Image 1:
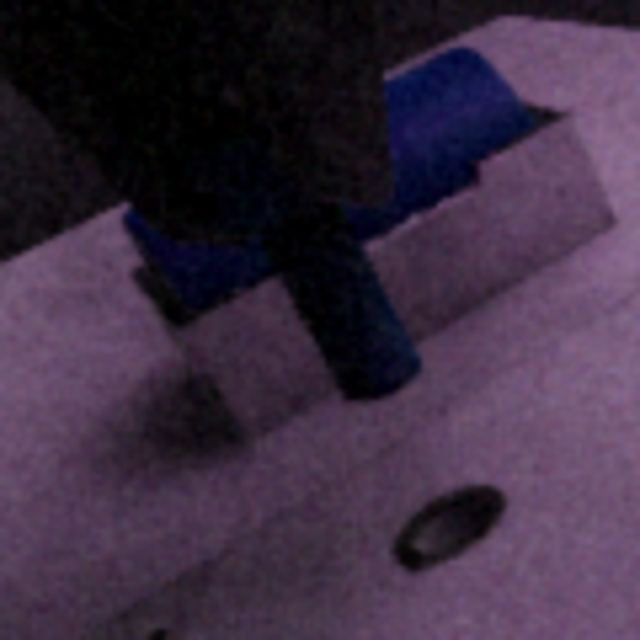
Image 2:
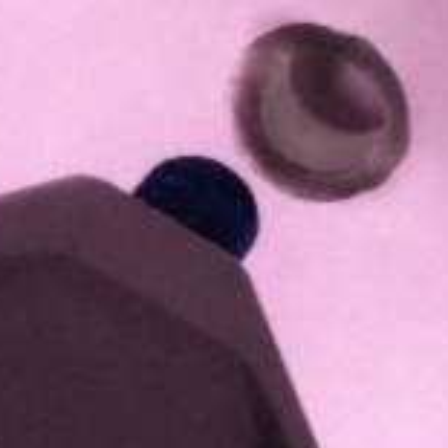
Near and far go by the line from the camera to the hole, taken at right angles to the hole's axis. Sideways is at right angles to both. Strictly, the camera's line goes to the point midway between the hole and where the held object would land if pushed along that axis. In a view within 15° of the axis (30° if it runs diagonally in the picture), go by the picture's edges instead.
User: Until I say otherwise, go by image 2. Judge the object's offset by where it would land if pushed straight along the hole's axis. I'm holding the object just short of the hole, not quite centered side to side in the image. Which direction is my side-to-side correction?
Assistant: Rightward.
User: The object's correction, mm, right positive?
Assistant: 3.4 mm
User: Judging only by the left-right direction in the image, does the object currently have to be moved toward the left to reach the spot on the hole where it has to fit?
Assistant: No
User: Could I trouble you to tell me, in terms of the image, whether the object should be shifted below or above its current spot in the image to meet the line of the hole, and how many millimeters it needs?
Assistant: Above, 0.7 mm
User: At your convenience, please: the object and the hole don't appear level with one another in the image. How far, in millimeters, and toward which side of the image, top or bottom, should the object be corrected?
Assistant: Toward the top, 0.7 mm
